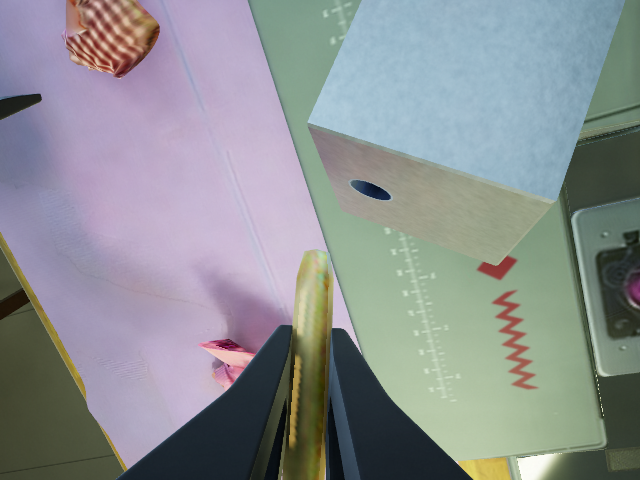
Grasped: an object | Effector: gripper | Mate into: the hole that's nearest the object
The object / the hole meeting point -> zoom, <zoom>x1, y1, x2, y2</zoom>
<zoom>120, 120, 430, 430</zoom>
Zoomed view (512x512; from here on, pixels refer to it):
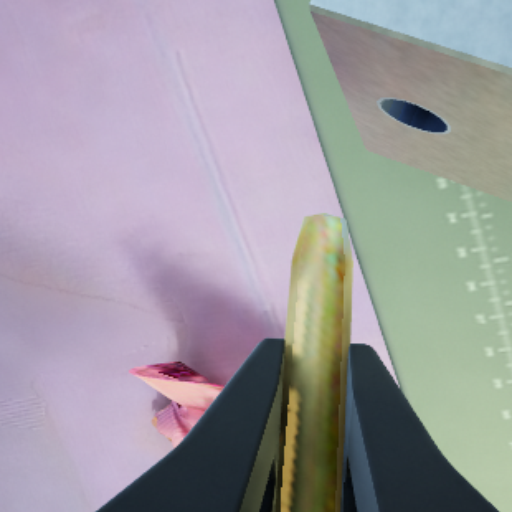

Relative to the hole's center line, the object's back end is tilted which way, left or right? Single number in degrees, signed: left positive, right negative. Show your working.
Leading end at (325, 212)
30 mm back along its center line: (312, 433)
If it were straight, that would be at (239, 416)
The difference has a component of 73.7 px right
At about 7.45 px/mm, that's 73.7 / 7.45 = 9.9 mm
Its back end leans asin(9.9 / 30) = 19° that way, so its leading end points left
Answer: -19

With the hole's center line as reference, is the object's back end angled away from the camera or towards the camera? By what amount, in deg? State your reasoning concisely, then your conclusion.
If it were straight, the object would be seen about 82° from end-on
It's seen about 82° from end-on
Its back end leans 82 - 82 = 0°
Answer: 0 deg

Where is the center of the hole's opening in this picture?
(413, 116)

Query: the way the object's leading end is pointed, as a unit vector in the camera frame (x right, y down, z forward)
[0.06, -0.99, 0.16]

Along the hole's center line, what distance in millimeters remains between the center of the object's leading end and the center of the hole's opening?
17.9 mm

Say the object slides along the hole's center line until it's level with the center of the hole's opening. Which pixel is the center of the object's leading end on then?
(373, 99)
